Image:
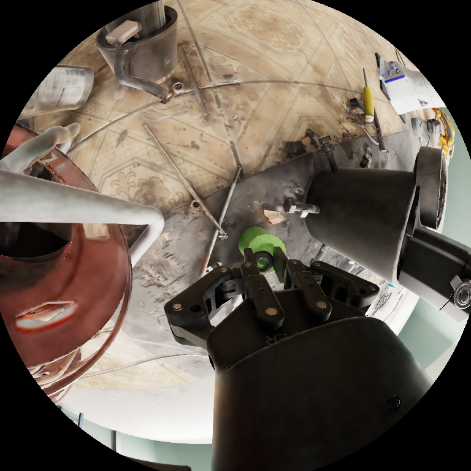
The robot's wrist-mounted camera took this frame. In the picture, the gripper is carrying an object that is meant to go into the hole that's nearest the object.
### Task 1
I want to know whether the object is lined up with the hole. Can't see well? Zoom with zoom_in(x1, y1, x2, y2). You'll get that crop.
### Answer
zoom_in(220, 200, 320, 300)
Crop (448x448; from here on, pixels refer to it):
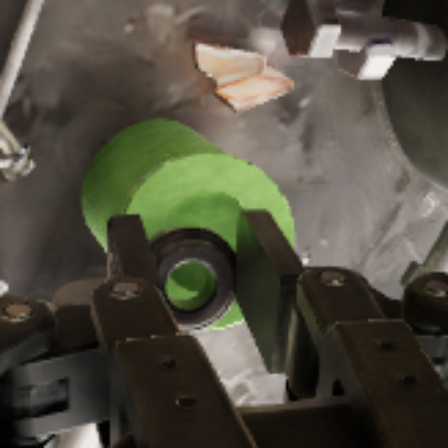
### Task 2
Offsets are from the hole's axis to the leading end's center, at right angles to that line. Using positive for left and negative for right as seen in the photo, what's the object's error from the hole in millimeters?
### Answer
+8.0 mm
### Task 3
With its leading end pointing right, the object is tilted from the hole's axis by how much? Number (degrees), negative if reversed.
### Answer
-3
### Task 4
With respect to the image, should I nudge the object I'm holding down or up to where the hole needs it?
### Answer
up
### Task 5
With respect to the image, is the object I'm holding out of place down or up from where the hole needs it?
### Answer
down
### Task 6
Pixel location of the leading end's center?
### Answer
(183, 276)
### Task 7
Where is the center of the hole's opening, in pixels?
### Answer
(208, 242)
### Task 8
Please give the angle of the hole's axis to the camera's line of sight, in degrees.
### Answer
11°
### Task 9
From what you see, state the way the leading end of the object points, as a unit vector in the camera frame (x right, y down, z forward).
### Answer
[-0.02, -0.07, 1.00]
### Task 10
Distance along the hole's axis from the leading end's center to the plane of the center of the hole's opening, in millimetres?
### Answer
Can't tell exactly from nearly end-on: about 8 to 29 mm. A side view would settle it.
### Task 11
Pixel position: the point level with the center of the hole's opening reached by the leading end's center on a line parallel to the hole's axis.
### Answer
(177, 267)
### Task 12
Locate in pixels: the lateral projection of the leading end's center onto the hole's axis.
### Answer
(217, 249)
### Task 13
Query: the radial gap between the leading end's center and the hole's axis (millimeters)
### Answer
10.2 mm
